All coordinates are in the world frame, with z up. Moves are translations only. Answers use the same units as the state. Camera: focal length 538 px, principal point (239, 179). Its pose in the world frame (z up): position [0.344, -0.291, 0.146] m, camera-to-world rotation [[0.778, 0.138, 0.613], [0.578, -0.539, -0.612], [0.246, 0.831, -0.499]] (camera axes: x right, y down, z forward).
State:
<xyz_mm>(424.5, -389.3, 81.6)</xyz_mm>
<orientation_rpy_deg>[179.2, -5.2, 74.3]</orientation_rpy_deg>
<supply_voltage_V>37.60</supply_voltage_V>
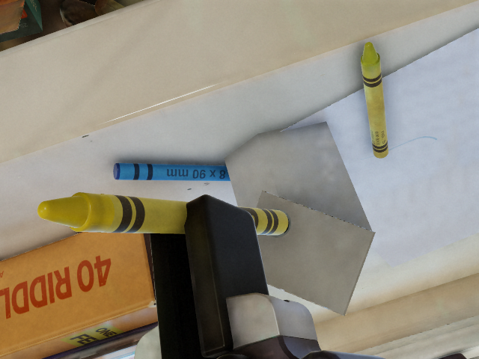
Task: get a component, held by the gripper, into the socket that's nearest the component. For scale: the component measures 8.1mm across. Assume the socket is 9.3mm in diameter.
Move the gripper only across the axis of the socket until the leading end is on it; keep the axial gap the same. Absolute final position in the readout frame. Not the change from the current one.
(422.1, -392.0, 80.3)
